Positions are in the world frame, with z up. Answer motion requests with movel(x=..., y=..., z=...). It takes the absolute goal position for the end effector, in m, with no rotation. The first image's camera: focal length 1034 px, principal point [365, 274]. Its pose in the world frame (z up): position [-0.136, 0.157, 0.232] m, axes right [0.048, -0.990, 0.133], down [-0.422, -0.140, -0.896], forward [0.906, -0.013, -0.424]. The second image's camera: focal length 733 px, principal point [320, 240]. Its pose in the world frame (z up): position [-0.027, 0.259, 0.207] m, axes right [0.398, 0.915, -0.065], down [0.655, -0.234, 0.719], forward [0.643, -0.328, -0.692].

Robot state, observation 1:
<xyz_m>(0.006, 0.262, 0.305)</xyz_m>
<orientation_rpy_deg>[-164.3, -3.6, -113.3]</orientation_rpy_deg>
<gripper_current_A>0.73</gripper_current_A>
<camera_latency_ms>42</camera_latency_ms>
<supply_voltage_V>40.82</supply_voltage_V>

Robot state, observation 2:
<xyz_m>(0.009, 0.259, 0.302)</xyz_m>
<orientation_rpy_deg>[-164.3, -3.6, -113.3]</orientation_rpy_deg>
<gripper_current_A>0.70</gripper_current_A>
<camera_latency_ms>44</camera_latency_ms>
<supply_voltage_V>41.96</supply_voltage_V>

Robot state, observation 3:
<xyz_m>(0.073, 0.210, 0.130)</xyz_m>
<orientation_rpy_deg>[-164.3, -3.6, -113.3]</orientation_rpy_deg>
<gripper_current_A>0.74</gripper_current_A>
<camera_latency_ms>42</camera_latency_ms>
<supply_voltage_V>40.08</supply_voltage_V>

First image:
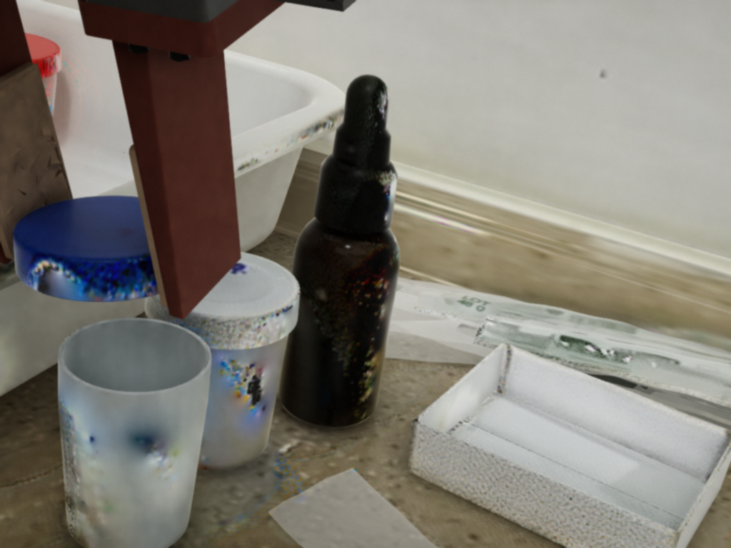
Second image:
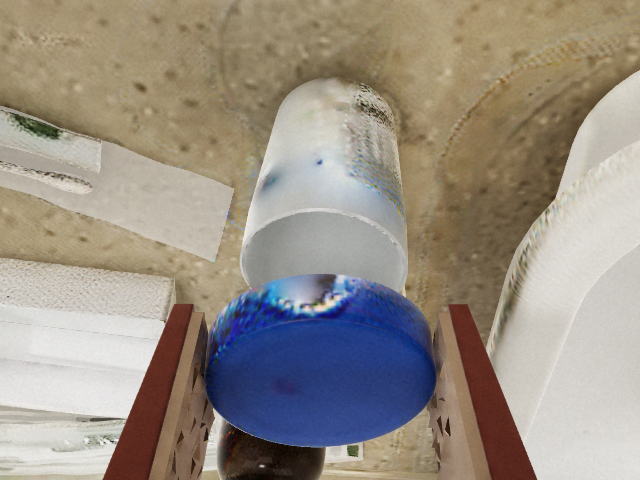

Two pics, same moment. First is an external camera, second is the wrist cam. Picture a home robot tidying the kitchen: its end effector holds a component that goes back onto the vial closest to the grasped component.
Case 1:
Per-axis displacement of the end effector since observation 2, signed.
(0.064, -0.049, -0.172)
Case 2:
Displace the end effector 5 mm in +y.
movel(x=0.073, y=0.215, z=0.130)
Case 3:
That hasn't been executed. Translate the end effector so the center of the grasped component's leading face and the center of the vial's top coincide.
movel(x=0.082, y=0.205, z=0.103)
